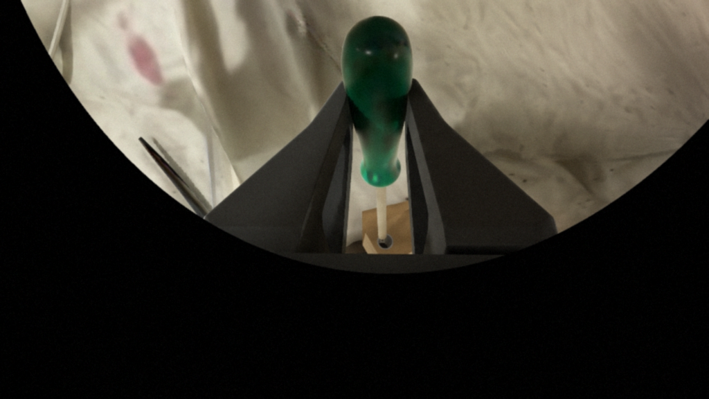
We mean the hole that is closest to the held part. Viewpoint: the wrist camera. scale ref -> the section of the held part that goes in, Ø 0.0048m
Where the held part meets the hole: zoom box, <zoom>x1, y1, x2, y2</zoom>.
<zoom>320, 170, 420, 270</zoom>
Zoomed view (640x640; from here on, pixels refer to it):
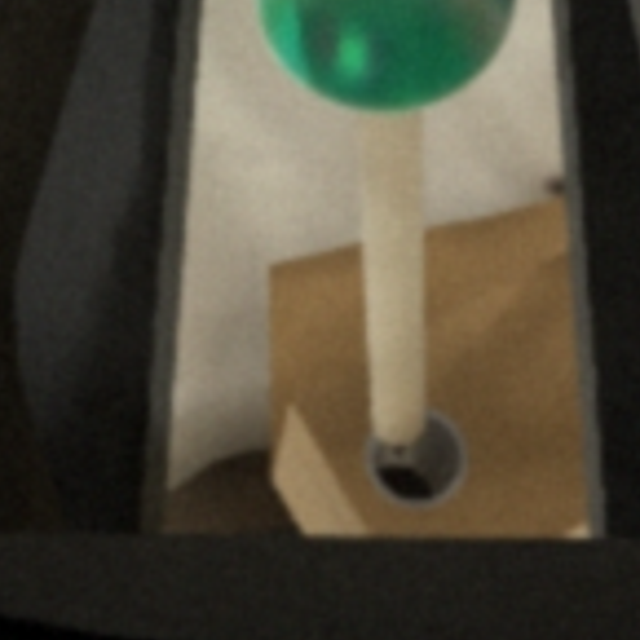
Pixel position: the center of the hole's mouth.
x=416, y=457
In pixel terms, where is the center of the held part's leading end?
x=399, y=449
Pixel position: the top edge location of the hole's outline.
x=415, y=413
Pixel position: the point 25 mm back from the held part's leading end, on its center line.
x=397, y=340
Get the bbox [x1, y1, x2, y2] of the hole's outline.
[373, 414, 460, 500]
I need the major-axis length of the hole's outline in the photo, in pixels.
88
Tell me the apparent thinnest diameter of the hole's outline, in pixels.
85
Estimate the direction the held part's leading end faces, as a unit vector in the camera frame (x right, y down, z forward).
[0.07, 0.47, 0.88]
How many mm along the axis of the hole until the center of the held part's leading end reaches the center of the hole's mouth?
Unclear from nearly end-on: about 0 to 16 mm. A side view would settle it.
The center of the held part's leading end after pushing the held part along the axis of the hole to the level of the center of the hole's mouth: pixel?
x=397, y=454
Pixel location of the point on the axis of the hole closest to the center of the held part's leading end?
x=418, y=452
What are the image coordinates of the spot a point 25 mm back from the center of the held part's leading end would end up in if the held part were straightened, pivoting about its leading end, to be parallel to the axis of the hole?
x=428, y=383
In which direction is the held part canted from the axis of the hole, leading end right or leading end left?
right
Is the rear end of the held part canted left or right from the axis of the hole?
left
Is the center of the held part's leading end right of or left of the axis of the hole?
left
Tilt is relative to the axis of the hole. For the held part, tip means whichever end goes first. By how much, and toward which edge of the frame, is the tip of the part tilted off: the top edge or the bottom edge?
9° toward the bottom edge
